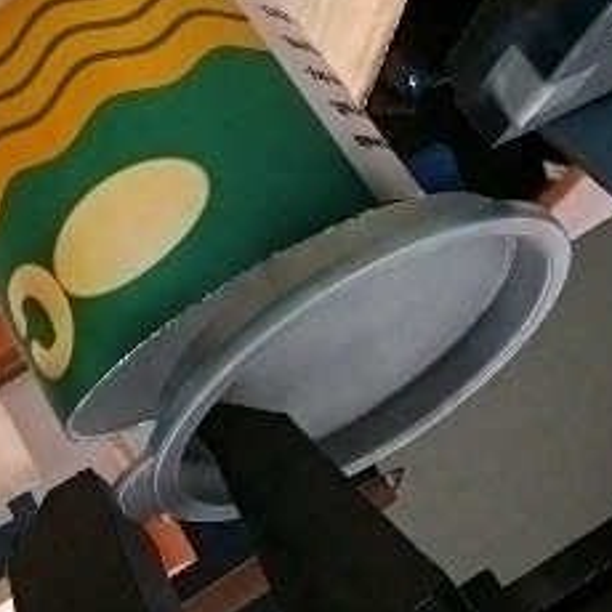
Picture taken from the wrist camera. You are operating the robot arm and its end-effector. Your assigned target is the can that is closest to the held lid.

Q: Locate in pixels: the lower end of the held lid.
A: (340, 336)

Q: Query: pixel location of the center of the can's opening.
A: (256, 325)

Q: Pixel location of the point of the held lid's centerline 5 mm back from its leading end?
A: (358, 364)

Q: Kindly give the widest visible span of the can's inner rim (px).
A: 414 px

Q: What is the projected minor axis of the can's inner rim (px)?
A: 83 px

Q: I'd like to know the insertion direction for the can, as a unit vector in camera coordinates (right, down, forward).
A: [-0.53, -0.80, 0.27]

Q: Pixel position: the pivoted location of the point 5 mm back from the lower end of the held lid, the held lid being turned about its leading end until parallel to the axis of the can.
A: (359, 366)

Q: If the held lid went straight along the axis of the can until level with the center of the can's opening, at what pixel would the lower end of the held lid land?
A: (305, 284)

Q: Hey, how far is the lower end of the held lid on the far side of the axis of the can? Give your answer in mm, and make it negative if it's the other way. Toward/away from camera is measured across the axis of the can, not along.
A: -5.8

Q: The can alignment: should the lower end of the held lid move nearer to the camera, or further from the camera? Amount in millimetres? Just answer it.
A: Further, 5.8 mm

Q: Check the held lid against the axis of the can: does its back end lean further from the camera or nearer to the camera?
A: Nearer

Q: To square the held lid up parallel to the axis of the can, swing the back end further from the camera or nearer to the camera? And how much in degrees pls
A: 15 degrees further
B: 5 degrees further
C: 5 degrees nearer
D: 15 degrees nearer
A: A

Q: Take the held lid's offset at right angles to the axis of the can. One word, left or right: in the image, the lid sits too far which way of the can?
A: right

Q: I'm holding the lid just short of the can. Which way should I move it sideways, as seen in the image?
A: Left.

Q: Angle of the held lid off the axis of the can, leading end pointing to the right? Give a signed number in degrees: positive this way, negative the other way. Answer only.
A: 1

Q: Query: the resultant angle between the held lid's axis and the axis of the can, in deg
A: 15 degrees
